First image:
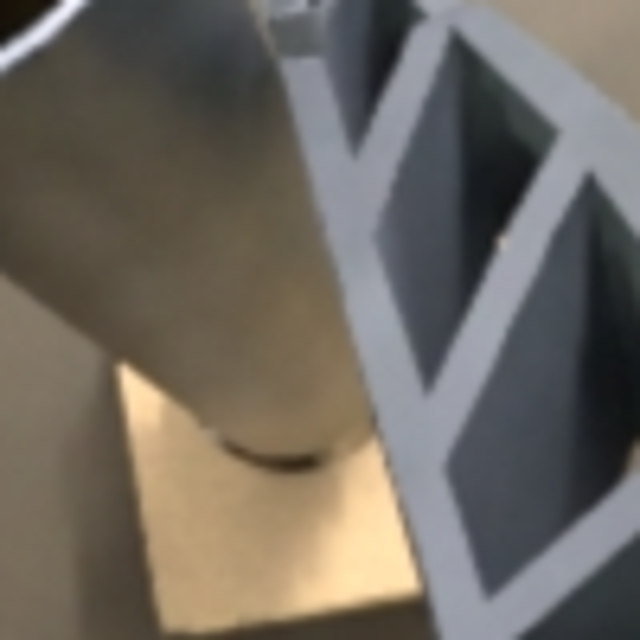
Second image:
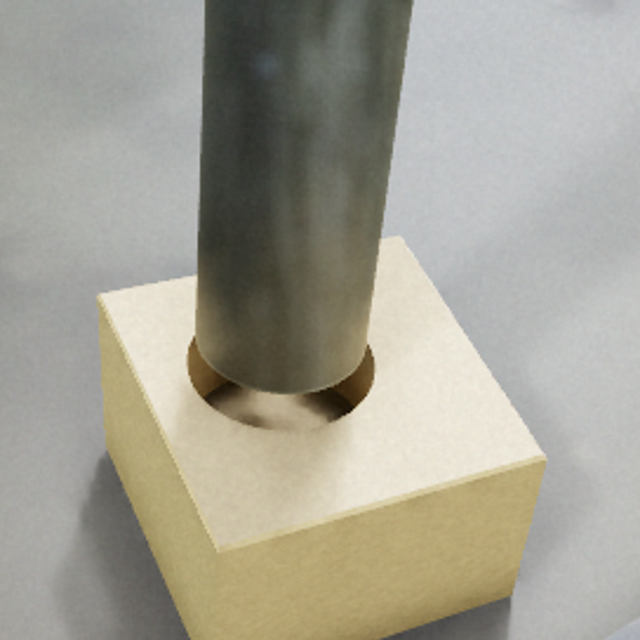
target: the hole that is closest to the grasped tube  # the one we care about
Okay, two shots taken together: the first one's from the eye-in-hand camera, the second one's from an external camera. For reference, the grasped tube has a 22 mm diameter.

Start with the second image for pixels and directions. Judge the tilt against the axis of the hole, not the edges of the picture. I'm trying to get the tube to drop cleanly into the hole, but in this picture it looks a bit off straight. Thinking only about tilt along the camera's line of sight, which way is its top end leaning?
Away from the camera
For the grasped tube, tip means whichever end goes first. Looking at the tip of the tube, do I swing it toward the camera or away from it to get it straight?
Away
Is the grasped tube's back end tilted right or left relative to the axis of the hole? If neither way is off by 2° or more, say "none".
none
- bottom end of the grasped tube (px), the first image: (284, 352)
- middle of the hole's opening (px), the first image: (292, 357)
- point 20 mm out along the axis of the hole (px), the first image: (267, 336)
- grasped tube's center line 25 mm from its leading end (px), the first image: (256, 317)
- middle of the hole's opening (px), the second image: (282, 362)
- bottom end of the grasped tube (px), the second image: (281, 337)
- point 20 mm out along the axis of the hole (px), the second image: (289, 247)
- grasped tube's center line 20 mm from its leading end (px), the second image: (291, 215)
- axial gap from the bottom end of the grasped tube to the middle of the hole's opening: 5 mm
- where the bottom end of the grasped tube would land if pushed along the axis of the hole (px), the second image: (280, 362)
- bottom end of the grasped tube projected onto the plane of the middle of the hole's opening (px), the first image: (289, 356)
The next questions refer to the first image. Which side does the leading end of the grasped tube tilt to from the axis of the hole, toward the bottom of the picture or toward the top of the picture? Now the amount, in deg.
1° down
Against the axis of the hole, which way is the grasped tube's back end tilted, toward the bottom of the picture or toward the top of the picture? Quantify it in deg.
1° up
